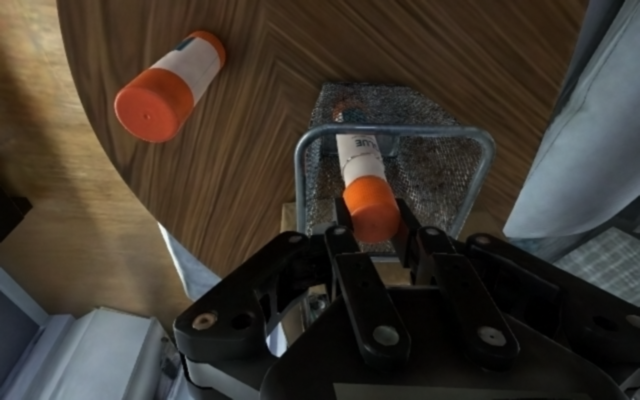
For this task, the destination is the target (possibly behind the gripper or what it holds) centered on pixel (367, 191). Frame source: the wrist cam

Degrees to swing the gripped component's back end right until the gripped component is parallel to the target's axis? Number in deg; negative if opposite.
-1.1
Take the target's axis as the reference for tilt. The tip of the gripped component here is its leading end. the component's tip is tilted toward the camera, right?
no
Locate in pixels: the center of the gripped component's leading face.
(367, 196)
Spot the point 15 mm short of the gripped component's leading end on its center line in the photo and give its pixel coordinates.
(371, 213)
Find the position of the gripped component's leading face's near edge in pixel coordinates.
(362, 176)
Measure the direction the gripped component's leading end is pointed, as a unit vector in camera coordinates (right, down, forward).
[-0.02, -0.58, 0.81]
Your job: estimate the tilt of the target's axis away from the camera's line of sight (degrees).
41.1
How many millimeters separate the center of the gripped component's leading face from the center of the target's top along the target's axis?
3.8 mm
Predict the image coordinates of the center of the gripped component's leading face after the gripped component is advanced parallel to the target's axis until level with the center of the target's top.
(366, 192)
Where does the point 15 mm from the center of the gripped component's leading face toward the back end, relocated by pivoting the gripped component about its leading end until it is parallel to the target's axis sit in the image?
(371, 215)
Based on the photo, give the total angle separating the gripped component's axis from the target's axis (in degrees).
5.7
